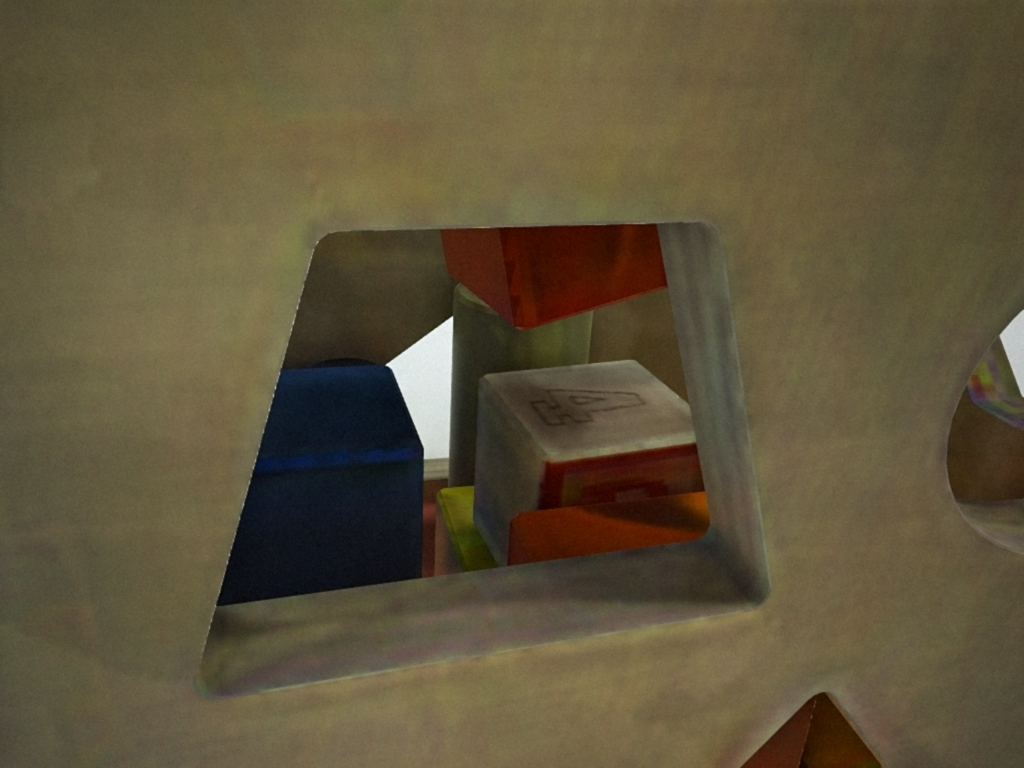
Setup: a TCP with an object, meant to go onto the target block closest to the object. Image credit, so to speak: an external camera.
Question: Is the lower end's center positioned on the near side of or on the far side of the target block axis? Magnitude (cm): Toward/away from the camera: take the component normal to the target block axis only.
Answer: 0.28 cm to the far side
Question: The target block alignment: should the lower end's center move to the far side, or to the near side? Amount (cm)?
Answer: 0.28 cm to the near side
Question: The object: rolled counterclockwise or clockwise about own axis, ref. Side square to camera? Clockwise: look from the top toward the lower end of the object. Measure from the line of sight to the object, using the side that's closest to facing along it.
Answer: counterclockwise
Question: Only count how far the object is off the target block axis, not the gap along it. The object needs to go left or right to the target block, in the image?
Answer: Right
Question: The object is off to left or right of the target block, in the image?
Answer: Left
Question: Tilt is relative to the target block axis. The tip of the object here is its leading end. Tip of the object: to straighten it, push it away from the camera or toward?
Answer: Toward
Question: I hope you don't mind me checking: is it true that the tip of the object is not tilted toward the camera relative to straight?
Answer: Yes
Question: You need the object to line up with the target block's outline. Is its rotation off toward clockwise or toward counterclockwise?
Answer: It's off toward counterclockwise.
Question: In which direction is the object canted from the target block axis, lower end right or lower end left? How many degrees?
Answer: 11 deg right
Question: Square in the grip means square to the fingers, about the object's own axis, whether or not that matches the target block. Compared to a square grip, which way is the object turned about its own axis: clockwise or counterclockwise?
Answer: counterclockwise
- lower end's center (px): (570, 276)
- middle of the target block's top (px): (563, 405)
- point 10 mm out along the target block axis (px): (568, 344)
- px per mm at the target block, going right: 6.5
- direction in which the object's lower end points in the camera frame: [0.14, 0.88, 0.45]
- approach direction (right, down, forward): [-0.06, 0.91, 0.41]
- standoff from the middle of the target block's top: 1.97 cm
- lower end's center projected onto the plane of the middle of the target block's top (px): (559, 397)
